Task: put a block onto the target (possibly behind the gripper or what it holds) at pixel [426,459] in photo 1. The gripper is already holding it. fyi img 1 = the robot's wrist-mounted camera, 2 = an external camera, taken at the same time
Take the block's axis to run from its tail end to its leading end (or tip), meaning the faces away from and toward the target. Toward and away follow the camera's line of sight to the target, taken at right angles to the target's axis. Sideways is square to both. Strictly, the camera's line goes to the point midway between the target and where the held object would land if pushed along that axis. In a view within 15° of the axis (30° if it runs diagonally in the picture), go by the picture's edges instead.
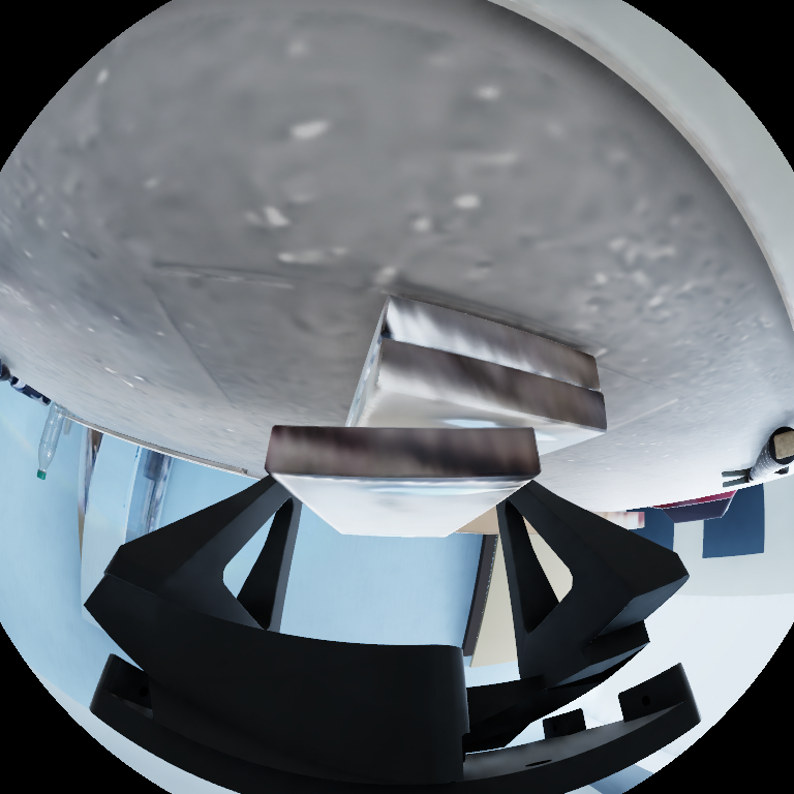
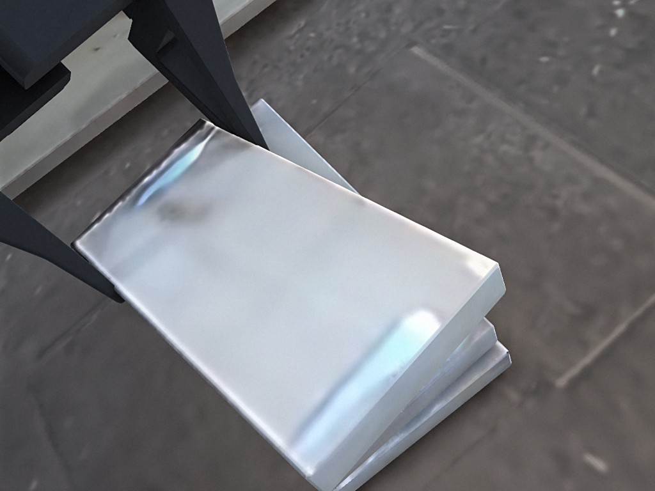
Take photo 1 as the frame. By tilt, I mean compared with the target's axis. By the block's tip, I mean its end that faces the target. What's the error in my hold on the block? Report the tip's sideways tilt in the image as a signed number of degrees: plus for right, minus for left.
-6°
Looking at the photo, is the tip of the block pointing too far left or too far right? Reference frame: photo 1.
It's pointing too far left.
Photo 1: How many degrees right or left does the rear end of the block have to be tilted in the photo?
6° left.
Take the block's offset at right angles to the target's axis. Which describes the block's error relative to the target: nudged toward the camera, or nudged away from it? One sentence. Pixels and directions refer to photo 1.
It's nudged away from the camera.
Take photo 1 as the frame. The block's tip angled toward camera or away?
away
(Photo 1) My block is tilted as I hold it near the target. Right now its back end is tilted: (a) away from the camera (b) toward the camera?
b
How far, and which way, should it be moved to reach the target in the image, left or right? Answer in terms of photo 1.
12.6 mm right
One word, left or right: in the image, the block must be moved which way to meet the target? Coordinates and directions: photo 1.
right
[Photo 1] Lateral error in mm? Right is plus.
-12.6 mm
